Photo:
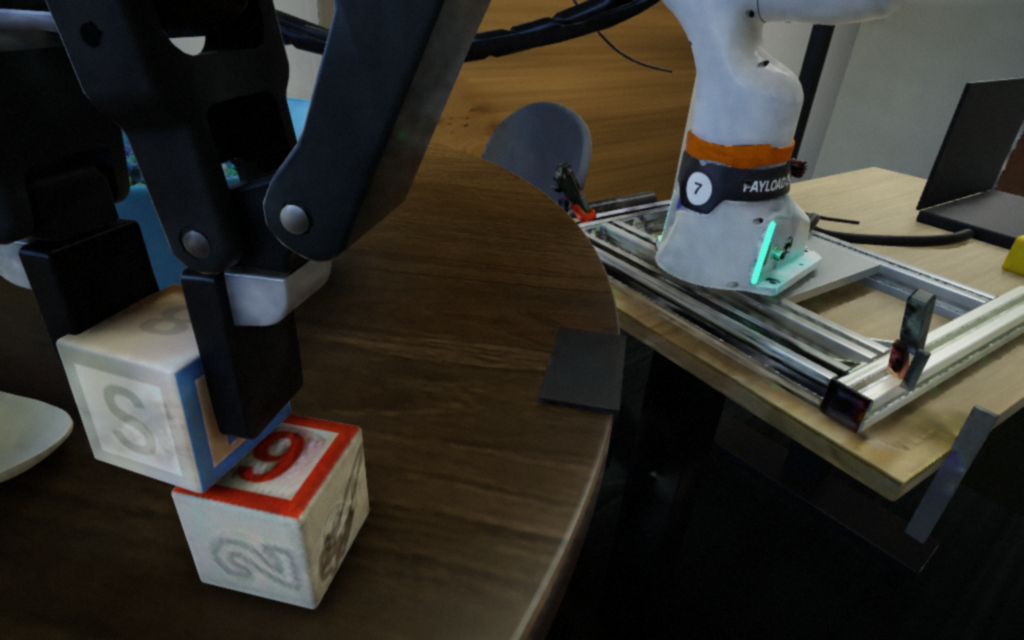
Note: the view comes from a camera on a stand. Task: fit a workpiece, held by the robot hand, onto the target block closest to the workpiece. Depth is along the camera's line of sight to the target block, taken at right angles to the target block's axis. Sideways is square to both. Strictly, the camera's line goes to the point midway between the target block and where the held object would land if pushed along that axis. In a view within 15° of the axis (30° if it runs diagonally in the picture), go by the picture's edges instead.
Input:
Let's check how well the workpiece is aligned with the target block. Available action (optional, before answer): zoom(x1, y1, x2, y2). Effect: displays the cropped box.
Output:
zoom(0, 110, 530, 640)
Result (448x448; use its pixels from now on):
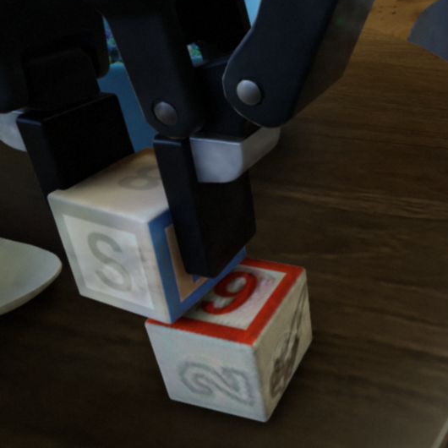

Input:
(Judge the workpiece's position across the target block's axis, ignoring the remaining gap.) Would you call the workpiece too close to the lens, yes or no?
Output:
No

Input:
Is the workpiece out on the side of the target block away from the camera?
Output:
Yes

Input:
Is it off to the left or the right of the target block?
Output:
left

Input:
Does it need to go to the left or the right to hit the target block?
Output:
right

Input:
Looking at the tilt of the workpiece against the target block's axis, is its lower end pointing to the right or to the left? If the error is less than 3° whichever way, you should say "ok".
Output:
ok

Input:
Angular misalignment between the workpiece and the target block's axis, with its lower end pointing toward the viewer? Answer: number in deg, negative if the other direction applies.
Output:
1

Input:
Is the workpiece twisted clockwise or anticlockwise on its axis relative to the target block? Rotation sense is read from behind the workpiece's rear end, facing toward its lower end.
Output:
Clockwise

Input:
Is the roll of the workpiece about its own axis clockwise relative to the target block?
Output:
Yes

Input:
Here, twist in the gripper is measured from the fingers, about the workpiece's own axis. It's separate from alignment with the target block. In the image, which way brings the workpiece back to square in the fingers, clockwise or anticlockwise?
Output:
anticlockwise
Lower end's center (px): (168, 275)
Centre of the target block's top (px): (230, 292)
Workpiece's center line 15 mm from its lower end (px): (156, 229)
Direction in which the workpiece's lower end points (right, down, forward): [-0.06, 0.88, 0.48]
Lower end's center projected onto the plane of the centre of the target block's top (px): (170, 279)
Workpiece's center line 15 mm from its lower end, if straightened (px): (155, 230)
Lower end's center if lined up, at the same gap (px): (229, 287)
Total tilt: 1°
